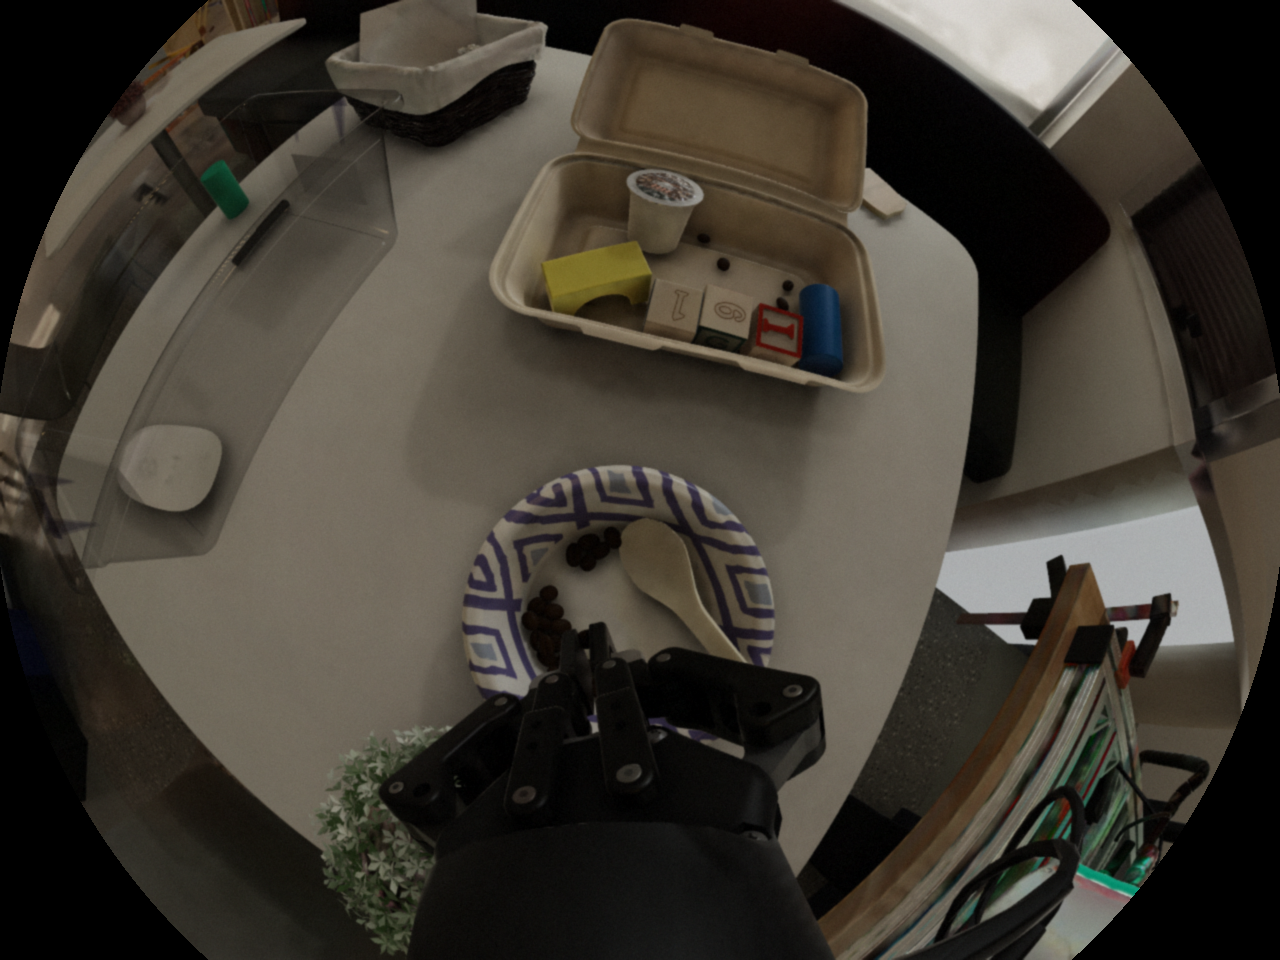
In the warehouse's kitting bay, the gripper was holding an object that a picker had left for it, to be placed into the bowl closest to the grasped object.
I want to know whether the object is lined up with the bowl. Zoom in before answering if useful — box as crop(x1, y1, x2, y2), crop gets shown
crop(260, 300, 850, 890)
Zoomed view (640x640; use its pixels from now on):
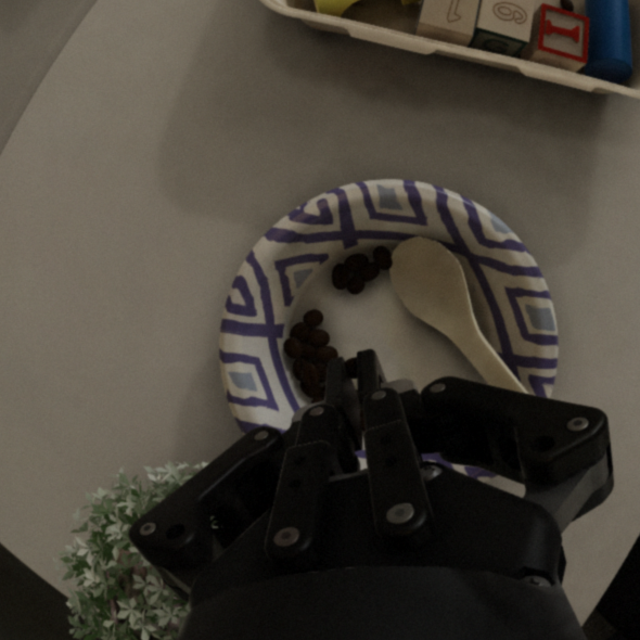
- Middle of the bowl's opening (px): (395, 352)
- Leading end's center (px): (355, 365)
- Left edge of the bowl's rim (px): (238, 347)
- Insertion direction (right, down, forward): [-0.14, 0.23, 0.96]
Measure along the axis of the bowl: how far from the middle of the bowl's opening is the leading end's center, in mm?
Can't tell exactly when looking along the axis: roughly 1 to 23 mm. A look from the side would settle it.
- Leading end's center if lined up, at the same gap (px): (397, 354)
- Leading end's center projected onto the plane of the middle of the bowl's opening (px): (354, 363)
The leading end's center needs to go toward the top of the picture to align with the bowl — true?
Yes
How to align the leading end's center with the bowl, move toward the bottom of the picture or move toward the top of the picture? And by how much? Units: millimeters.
Up, 4.9 mm
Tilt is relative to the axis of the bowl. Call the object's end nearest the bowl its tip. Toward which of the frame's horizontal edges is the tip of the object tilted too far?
Toward the top edge
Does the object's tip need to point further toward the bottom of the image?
Yes
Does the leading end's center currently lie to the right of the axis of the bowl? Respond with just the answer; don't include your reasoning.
No
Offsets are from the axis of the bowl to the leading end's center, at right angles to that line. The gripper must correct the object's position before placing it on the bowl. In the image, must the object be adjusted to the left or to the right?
To the right
